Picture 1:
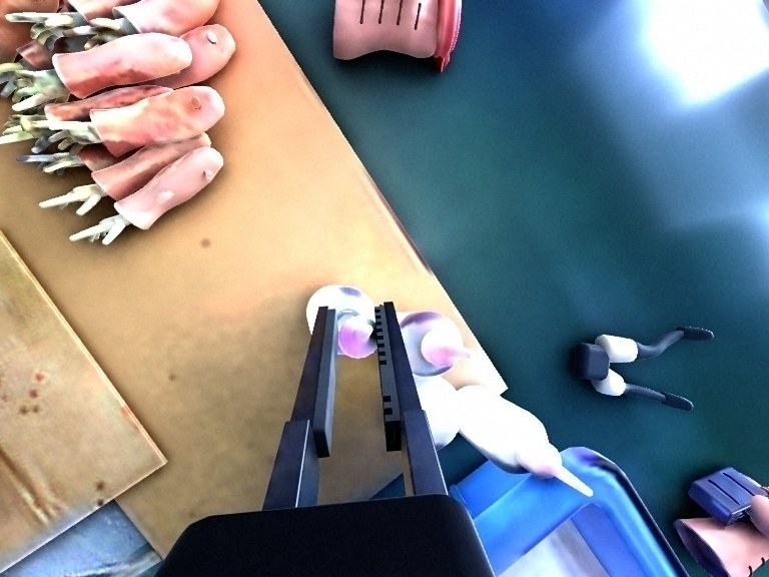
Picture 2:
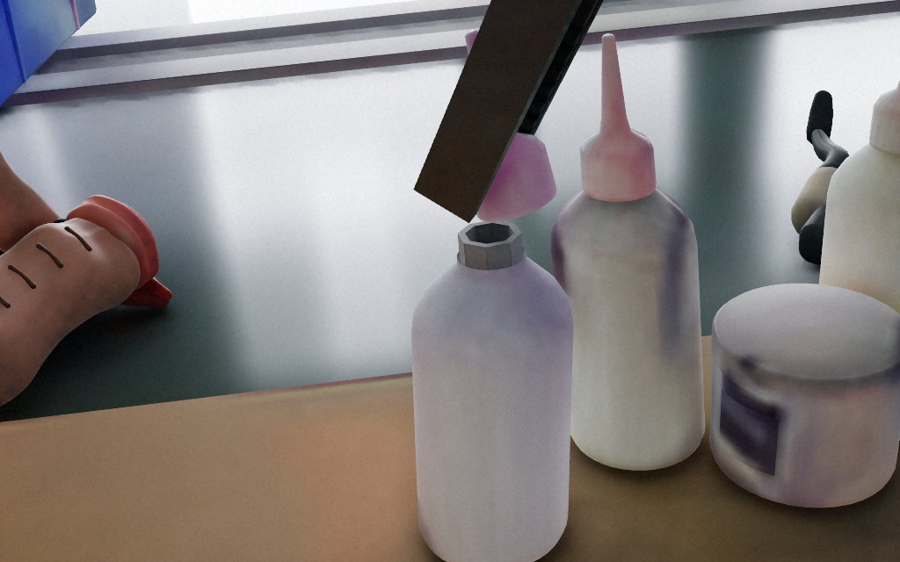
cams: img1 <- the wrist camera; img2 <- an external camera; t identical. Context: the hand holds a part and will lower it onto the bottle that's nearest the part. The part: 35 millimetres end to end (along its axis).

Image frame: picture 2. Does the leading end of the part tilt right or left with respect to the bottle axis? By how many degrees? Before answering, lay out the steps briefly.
Leading end at (517, 206)
30 mm back along its center line: (476, 57)
If it were straight, that would be at (508, 56)
The difference has a component of 31.9 px left
At about 5.4 px/mm, that's 31.9 / 5.4 = 5.9 mm
Its rear end leans asin(5.9 / 30) = 11° that way, so its leading end points right
So: Right, 11°
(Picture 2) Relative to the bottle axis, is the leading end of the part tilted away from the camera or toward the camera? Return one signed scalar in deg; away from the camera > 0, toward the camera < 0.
-8
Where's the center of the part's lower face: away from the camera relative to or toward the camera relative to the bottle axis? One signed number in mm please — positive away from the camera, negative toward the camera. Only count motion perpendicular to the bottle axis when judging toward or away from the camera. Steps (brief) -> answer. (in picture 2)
Leading end at (517, 206), bottle at (489, 232)
Gap along the axis ≈ 4.9 mm
Pushed straight on, it lands at (518, 228)
Its miss has a component of 2.2 px away from the camera
Scale that way ≈ 2.15 px/mm
Offset = 2.2 / 2.15 = 1.0 mm
So: 1.0
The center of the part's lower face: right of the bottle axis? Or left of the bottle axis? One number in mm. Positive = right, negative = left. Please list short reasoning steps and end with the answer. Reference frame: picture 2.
Leading end at (517, 206), bottle at (489, 232)
Gap along the axis ≈ 4.9 mm
Pushed straight on, it lands at (518, 228)
Its miss has a component of 29.5 px right
Scale that way ≈ 5.03 px/mm
Offset = 29.5 / 5.03 = 5.9 mm
So: 5.9
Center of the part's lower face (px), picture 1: (357, 338)
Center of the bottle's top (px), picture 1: (348, 325)
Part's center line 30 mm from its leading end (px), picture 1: (365, 330)
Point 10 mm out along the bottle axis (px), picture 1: (349, 328)
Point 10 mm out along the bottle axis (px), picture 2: (485, 186)
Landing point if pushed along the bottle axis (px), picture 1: (356, 336)
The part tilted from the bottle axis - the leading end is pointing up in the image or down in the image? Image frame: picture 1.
Down
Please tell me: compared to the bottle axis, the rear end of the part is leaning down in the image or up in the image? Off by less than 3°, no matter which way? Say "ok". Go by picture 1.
Up
